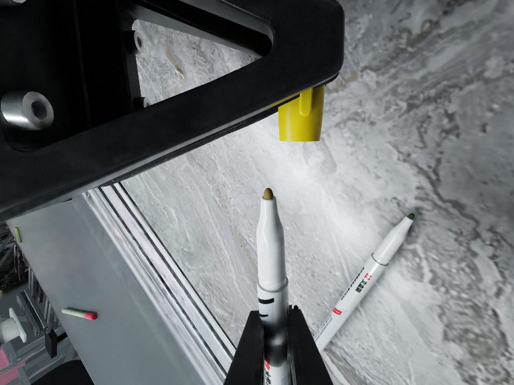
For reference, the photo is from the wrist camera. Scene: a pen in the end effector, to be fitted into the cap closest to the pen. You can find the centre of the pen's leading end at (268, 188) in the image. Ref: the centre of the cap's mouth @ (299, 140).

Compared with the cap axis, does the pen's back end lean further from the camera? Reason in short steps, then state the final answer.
Leading end at (268, 188)
50 mm back along its center line: (274, 318)
If it were straight, that would be at (266, 346)
The difference has a component of 24.5 px further from the camera
At about 2.31 px/mm, that's 24.5 / 2.31 = 10.6 mm
Its back end leans asin(10.6 / 50) = 12° that way, so its leading end points nearer to the camera
So: Yes

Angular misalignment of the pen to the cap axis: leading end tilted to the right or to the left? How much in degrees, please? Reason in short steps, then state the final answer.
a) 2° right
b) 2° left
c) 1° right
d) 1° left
Leading end at (268, 188)
50 mm back along its center line: (274, 318)
If it were straight, that would be at (266, 346)
The difference has a component of 6.0 px to the right
At about 3.06 px/mm, that's 6.0 / 3.06 = 2.0 mm
Its back end leans asin(2.0 / 50) = 2° that way, so its leading end points to the left
So: b
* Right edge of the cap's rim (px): (317, 140)
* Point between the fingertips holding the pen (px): (275, 323)
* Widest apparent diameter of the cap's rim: 35 px
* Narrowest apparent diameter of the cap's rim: 1 px
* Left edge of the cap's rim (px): (281, 140)
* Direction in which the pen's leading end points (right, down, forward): [-0.06, -0.90, -0.43]
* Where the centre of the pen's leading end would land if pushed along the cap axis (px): (268, 141)
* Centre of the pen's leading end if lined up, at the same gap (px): (297, 183)
